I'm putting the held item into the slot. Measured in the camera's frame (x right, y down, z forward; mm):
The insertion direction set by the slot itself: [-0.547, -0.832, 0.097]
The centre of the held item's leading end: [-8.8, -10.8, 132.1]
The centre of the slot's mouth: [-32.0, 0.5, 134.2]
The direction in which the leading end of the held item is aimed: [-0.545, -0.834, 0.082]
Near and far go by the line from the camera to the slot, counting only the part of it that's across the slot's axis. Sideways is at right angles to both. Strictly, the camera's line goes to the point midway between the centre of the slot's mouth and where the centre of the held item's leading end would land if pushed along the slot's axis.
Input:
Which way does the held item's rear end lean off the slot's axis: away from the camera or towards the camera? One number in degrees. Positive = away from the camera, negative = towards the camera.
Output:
1
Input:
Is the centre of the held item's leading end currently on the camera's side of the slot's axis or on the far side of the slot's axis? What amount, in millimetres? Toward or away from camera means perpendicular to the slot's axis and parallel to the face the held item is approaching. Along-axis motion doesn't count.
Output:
Camera's side, 4.6 mm
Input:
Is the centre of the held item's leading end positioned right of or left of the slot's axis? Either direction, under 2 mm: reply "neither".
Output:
Right
